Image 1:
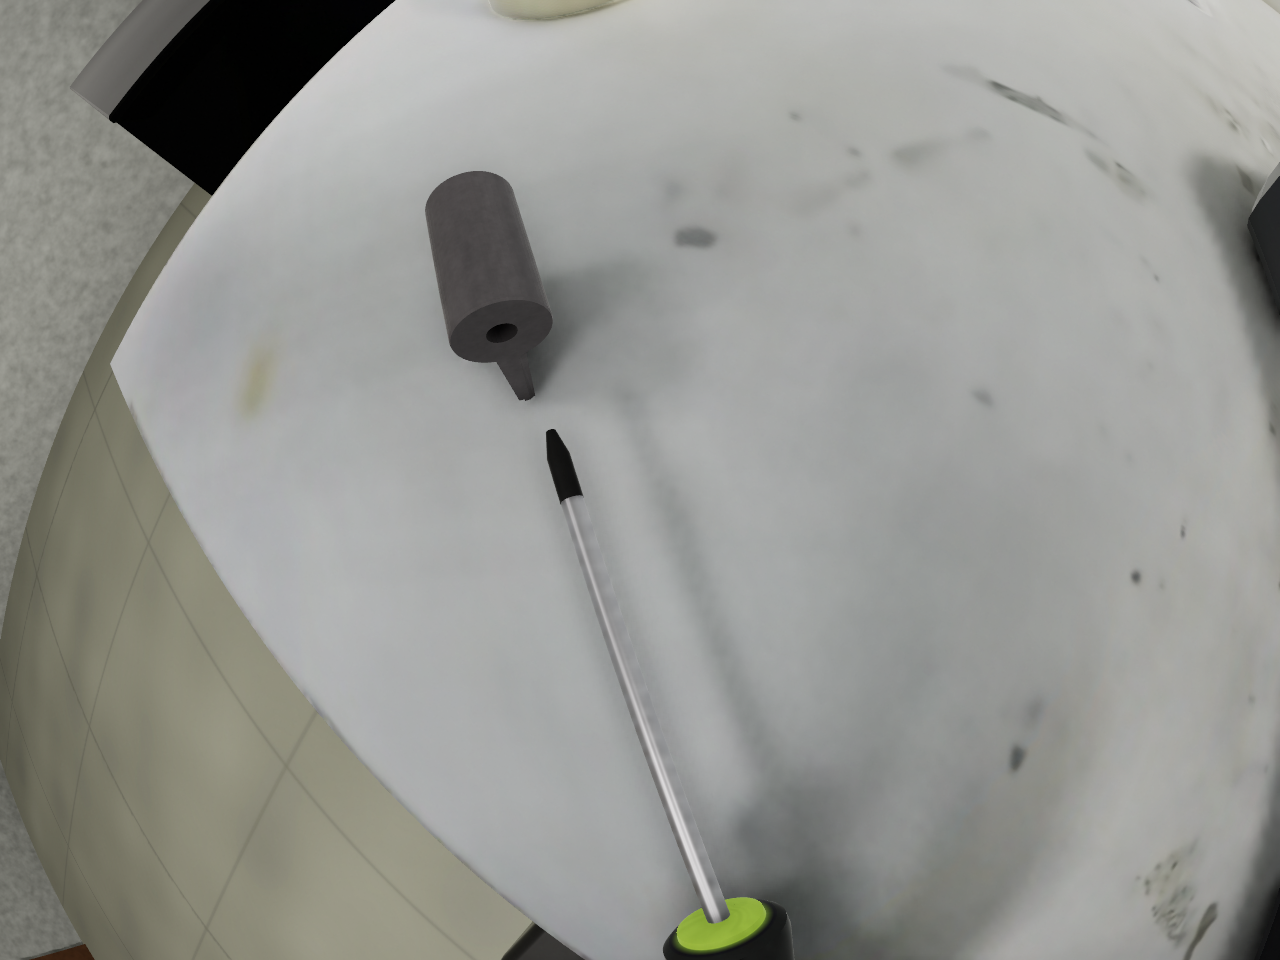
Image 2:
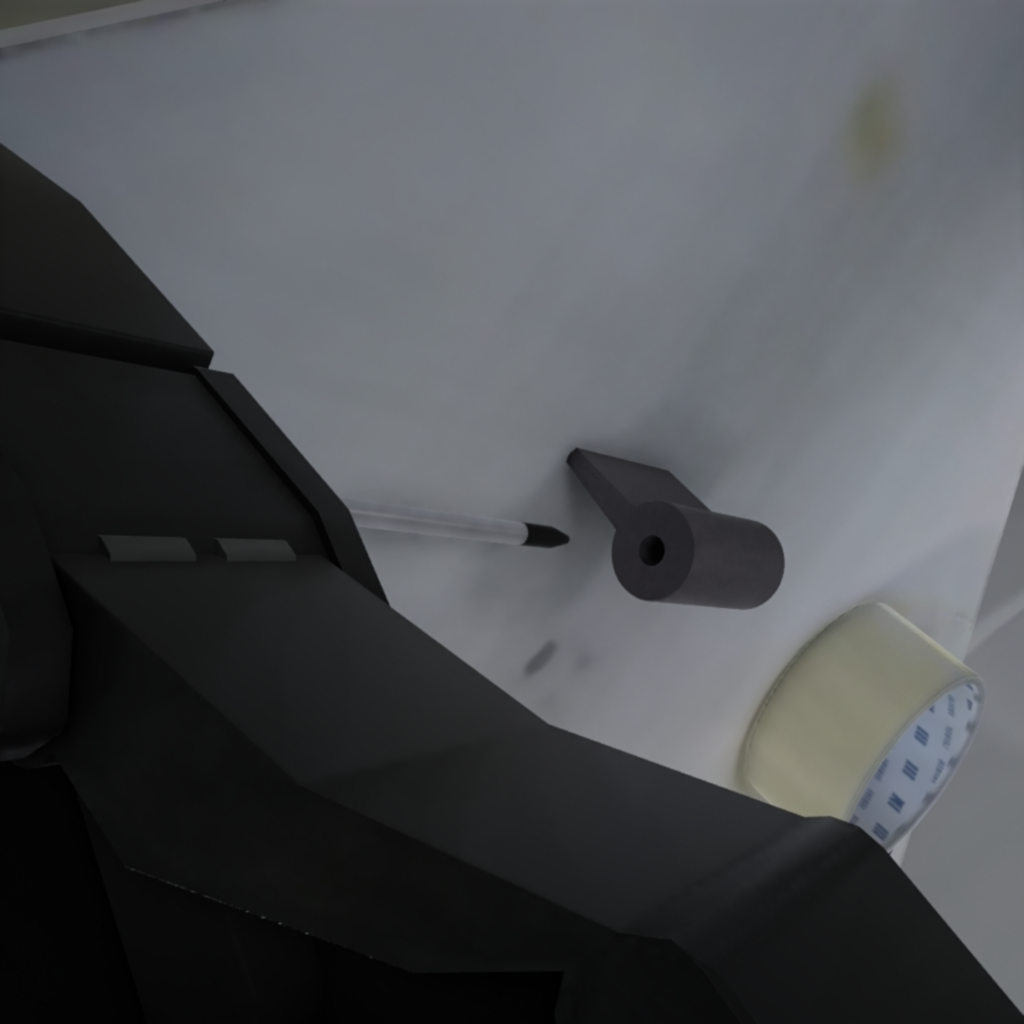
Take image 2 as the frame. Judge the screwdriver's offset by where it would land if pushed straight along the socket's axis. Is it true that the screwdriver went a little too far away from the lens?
Yes
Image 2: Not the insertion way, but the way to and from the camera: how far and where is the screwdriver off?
6.0 mm too far from the camera
